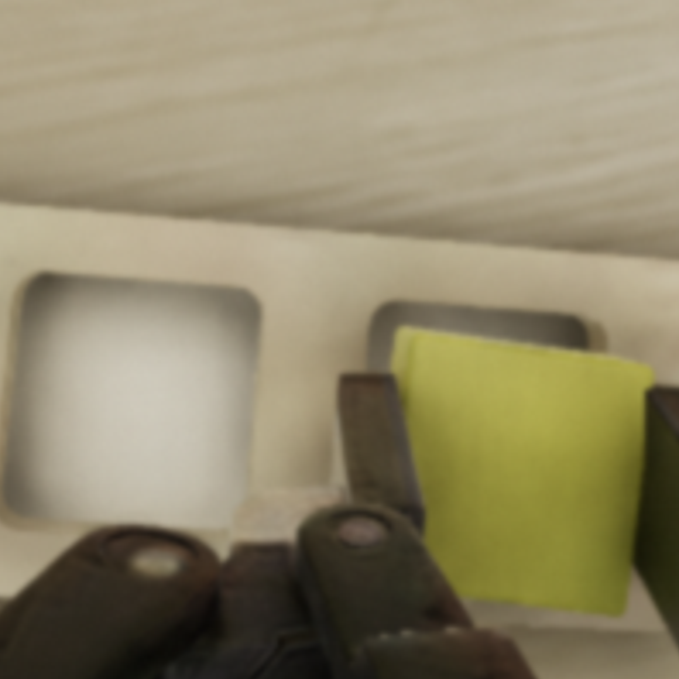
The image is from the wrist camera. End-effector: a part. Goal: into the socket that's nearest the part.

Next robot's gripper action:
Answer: Twist the part 3° counterclockwise, as seen from its tail end. Then slide it straight in.
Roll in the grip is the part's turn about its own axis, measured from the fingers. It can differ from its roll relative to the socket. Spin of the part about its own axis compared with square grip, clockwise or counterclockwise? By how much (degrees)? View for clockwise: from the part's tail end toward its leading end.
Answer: 6° clockwise
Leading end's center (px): (492, 455)
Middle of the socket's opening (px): (482, 431)
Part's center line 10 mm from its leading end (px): (508, 467)
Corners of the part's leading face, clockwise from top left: (395, 324), (618, 356), (590, 585), (363, 556)
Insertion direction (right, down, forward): [-0.11, 0.09, 0.99]
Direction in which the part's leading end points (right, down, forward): [-0.09, 0.09, 0.99]
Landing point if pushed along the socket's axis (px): (470, 440)
